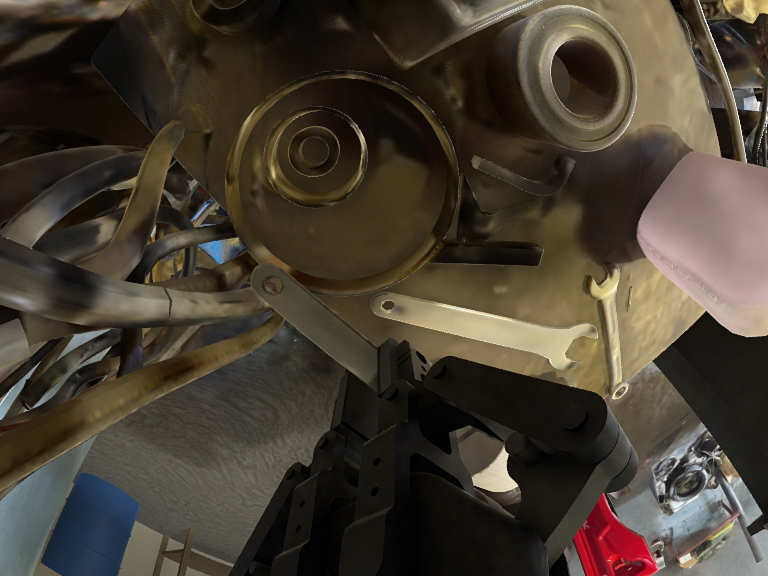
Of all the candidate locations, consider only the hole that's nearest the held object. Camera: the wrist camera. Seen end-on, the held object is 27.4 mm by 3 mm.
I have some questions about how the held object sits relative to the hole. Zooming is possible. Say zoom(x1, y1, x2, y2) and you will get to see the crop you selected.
zoom(310, 260, 540, 490)
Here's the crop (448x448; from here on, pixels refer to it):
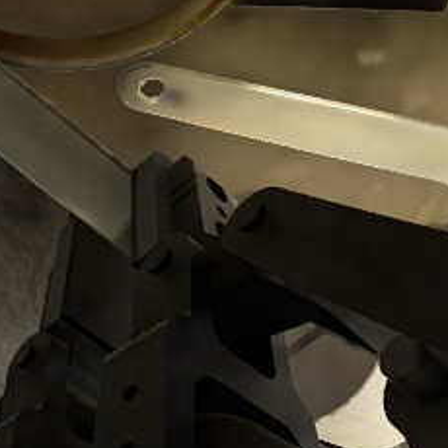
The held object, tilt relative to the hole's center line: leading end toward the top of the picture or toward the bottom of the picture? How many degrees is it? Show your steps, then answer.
Leading end at (301, 340)
50 mm back along its center line: (182, 253)
If it were straight, that would be at (171, 270)
The difference has a component of 19.6 px toward the top of the picture
At about 4.2 px/mm, that's 19.6 / 4.2 = 4.7 mm
Its back end leans asin(4.7 / 50) = 5° that way, so its leading end points toward the bottom of the picture
=> 5° down
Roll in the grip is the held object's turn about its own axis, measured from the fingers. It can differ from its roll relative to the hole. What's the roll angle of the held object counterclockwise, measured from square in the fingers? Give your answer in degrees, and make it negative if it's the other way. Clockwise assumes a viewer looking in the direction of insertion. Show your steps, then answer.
Across its leading end, its midline runs from (275, 361) to (327, 319)
Square in the fingers, that would run from (274, 358) to (328, 322)
So it's rolled about 7° counterclockwise
=> 7
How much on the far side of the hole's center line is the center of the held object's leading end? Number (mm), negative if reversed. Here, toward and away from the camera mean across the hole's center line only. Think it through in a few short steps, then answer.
Leading end at (301, 340), hole at (310, 337)
Gap along the axis ≈ 6.7 mm
Pushed straight in, it lands at (315, 348)
Its miss has a component of 10.0 px to the near side
Scale that way ≈ 2.49 px/mm
Offset = 10.0 / 2.49 = 4.0 mm
=> -4.0
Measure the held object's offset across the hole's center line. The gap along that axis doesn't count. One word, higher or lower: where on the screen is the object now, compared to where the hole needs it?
lower
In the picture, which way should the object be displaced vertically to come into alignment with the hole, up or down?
Up
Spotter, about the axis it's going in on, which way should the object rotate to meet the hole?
Clockwise
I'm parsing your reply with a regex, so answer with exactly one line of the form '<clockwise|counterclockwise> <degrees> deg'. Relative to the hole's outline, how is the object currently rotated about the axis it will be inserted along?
counterclockwise 9 deg
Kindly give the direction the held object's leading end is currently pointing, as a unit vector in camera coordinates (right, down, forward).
[0.69, 0.64, 0.34]
